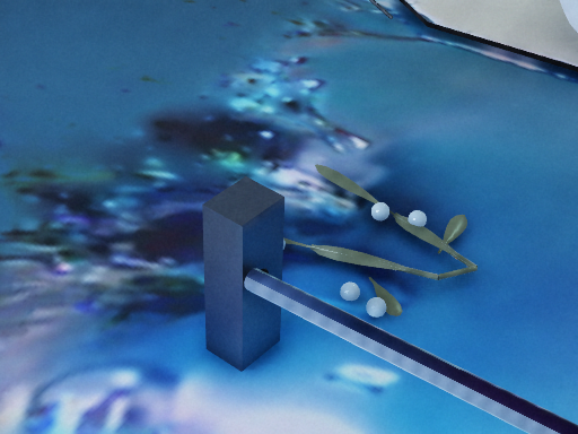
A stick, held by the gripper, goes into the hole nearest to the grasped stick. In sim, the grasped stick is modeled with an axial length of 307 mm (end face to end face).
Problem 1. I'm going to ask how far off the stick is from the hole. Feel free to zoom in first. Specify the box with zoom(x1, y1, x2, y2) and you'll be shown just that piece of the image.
zoom(200, 240, 320, 360)
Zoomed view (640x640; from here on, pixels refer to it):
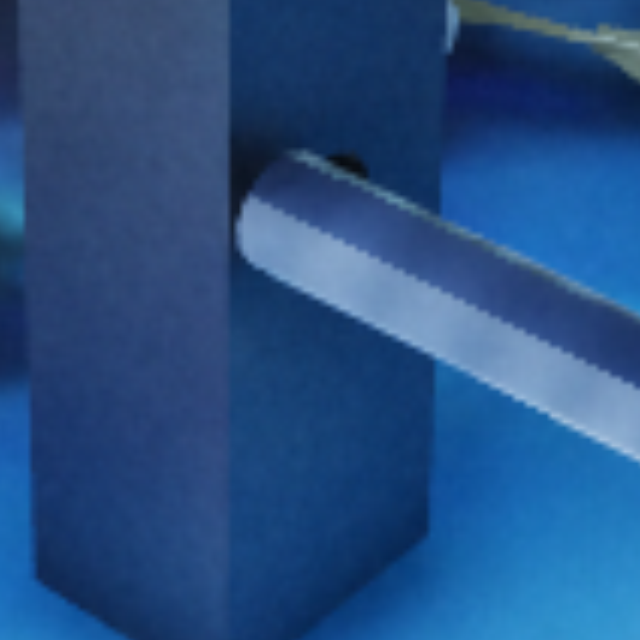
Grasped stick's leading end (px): (279,208)
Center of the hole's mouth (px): (319,218)
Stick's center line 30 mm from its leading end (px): (557,345)
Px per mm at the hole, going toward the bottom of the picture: 11.8
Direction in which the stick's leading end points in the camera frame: [-0.76, -0.34, 0.55]
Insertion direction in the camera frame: [-0.77, -0.41, 0.49]
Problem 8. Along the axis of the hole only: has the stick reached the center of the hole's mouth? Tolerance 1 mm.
Yes
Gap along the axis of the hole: 0.5 mm
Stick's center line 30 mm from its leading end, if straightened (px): (558,370)
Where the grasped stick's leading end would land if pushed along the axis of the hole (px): (274,205)
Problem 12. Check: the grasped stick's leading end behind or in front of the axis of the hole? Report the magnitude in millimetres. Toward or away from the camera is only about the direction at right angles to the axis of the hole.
In front, 7.7 mm
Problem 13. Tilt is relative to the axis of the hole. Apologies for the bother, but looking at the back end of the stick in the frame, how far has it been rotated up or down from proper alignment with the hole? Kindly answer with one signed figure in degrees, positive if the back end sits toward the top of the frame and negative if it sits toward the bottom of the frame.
+3.2°
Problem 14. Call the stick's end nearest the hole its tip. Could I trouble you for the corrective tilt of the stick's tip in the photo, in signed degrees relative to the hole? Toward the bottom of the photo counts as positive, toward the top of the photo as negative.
-3.2°
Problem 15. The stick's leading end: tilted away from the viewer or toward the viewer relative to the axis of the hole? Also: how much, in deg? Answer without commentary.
Away, 4.2°
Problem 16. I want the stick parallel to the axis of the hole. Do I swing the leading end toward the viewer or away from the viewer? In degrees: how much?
Toward, 4.2°
